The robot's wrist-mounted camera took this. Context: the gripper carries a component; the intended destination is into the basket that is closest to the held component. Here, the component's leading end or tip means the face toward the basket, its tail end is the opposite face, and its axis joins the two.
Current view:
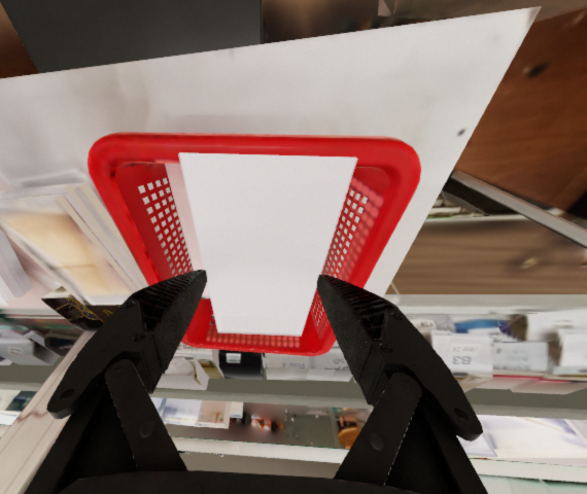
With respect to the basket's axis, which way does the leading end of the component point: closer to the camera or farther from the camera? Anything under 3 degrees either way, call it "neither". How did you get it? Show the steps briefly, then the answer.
If it were straight, the component would be seen about 48° from end-on
It's seen about 47° from end-on
Its tail end leans 48 - 47 = 1° closer to the camera, so its leading end points farther from the camera
Answer: neither
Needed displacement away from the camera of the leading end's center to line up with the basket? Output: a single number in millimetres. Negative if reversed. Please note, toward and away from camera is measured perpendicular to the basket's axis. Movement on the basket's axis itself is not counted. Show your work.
Leading end at (261, 275), basket at (249, 292)
Gap along the axis ≈ 4.4 mm
Pushed straight in, it lands at (262, 271)
Its miss has a component of 21.7 px closer to the camera
Scale that way ≈ 0.77 px/mm
Offset = 21.7 / 0.77 = 28.2 mm
Answer: 28.2
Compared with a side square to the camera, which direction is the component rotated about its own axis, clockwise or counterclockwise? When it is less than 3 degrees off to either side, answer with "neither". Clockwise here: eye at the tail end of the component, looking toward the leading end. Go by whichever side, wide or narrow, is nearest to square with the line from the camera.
neither
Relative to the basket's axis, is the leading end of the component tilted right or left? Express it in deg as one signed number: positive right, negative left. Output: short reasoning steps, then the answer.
Leading end at (261, 275)
10 mm back along its center line: (261, 285)
If it were straight, that would be at (261, 286)
The difference has a component of 0.3 px right
At about 1.35 px/mm, that's 0.3 / 1.35 = 0.2 mm
Its tail end leans asin(0.2 / 10) = 1° that way, so its leading end points left
Answer: -1
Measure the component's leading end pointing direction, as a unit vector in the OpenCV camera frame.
[0.03, -0.62, 0.78]
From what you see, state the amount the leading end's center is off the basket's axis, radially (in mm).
29.4 mm
